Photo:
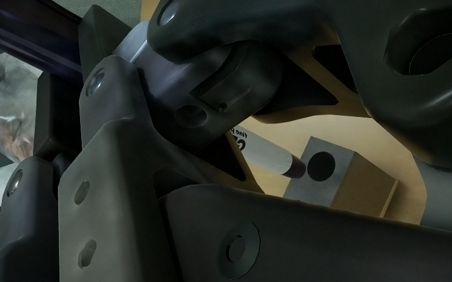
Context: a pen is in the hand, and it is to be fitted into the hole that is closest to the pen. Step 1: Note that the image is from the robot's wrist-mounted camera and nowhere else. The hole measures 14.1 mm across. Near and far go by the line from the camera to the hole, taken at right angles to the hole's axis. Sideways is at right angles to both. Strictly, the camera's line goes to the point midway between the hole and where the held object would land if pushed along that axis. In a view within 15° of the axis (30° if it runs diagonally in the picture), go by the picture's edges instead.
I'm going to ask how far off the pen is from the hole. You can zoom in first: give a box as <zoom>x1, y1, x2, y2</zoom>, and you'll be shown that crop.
<zoom>240, 120, 350, 230</zoom>
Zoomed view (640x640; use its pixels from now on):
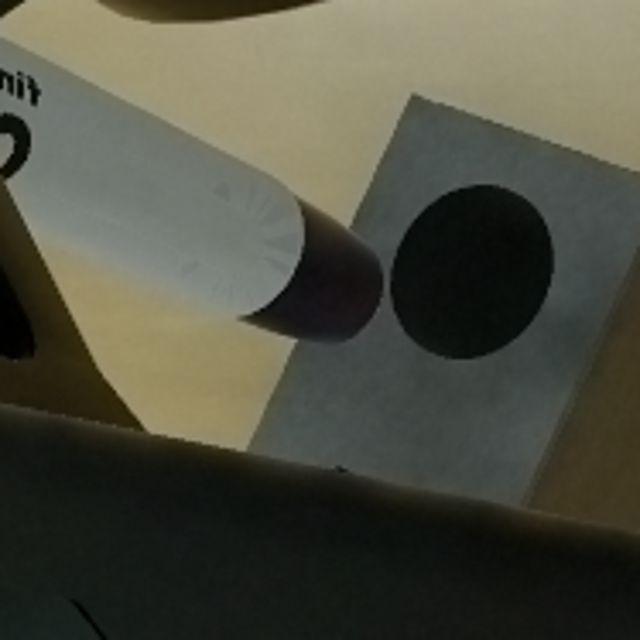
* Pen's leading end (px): (348, 296)
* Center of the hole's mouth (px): (470, 271)
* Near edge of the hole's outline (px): (540, 309)
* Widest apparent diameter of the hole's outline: 182 px
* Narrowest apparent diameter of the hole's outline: 154 px
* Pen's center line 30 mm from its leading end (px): (107, 179)
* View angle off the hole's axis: 32.8 degrees
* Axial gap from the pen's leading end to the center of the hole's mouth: 16.2 mm
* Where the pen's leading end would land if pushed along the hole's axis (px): (456, 354)
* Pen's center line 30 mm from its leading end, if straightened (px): (112, 170)
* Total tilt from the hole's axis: 1.1 degrees
